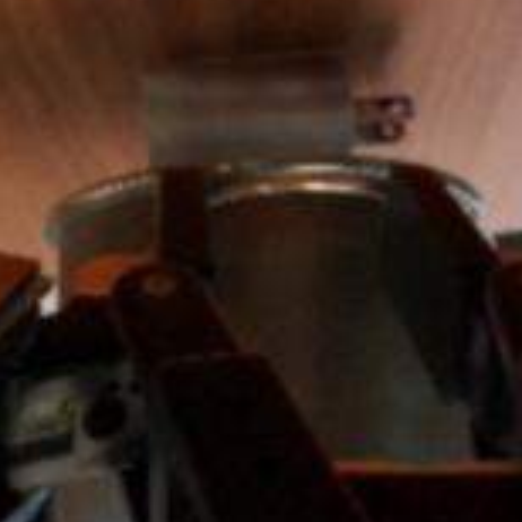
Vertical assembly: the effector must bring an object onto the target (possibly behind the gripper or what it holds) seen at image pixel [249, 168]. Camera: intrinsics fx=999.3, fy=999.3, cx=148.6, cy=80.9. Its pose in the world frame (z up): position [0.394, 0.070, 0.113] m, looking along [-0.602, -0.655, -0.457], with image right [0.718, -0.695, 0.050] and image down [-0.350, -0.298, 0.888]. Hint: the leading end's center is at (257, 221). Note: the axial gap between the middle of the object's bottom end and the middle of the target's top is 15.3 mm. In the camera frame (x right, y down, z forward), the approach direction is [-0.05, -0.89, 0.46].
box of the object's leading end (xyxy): [43, 150, 480, 268]
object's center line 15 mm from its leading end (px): (262, 288)
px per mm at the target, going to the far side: 1.6
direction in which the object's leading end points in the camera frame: [-0.03, -0.92, 0.39]
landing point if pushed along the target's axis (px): (251, 158)
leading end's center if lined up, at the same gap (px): (256, 230)
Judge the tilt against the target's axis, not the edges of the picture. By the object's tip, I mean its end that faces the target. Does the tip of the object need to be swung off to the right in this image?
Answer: No.
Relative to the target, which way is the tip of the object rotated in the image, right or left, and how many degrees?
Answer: Right, 2 degrees
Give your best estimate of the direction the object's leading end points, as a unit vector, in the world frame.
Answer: [0.07, 0.04, -1.00]
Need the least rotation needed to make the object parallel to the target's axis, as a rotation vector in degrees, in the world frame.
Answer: [-2, 4, 0]
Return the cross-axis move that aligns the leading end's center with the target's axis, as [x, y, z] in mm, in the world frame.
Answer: [-4.1, -4.5, 0.0]
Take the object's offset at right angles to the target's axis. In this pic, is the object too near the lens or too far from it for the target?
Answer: Too near
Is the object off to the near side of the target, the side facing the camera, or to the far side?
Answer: near
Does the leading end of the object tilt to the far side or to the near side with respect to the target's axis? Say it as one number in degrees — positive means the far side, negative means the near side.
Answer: -4
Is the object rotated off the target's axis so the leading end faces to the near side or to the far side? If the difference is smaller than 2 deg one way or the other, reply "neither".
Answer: near side
